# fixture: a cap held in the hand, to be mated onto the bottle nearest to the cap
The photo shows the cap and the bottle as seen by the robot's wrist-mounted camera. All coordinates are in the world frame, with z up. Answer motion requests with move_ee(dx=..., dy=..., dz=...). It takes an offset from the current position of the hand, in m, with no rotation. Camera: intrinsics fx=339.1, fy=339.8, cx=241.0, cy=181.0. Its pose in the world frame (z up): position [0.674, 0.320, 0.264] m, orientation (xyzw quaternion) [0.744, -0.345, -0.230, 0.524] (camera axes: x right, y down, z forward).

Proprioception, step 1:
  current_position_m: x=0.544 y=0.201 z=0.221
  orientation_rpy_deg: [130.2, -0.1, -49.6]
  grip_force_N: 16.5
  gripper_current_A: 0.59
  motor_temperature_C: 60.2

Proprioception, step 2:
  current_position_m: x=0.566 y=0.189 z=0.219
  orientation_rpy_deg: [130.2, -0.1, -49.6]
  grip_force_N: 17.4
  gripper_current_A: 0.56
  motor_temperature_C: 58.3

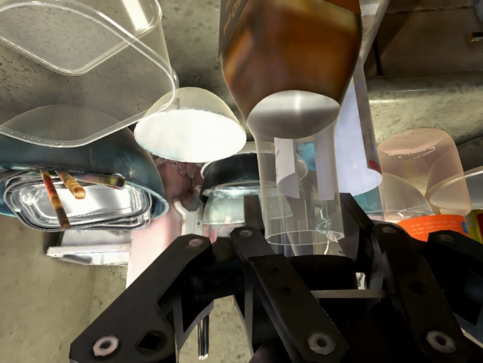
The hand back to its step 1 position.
move_ee(dx=-0.022, dy=0.012, dz=0.002)
